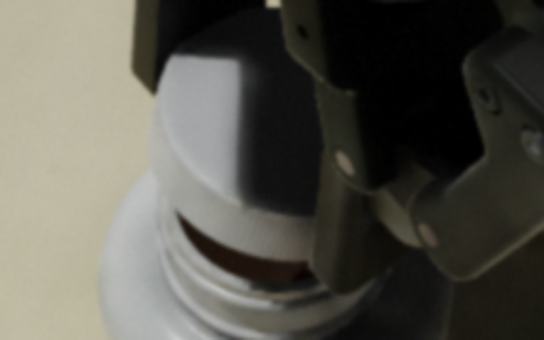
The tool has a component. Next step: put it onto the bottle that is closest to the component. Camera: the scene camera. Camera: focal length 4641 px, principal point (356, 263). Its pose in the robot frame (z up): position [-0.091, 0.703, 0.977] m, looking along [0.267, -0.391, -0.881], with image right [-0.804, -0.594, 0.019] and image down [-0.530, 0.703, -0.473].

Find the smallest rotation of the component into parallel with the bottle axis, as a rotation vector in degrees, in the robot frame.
[-13, 4, 0]

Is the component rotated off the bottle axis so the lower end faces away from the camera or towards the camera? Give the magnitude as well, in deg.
Towards, 8 degrees

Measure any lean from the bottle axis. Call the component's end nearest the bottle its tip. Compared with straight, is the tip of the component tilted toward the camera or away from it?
The tip is tilted 8° toward the camera.

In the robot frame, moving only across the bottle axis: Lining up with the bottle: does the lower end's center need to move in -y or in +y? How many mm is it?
+y, 0.3 mm

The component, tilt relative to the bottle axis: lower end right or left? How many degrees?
Left, 11 degrees

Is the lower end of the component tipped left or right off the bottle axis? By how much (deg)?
Left, 11 degrees
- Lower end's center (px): (277, 153)
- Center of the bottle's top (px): (276, 192)
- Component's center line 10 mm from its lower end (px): (290, 114)
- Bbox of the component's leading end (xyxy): [147, 48, 407, 262]
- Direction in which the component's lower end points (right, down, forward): [-0.20, 0.58, 0.79]
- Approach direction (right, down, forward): [-0.02, 0.47, 0.88]
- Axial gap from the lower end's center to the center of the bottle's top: 11.6 mm
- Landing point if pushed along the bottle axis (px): (277, 190)
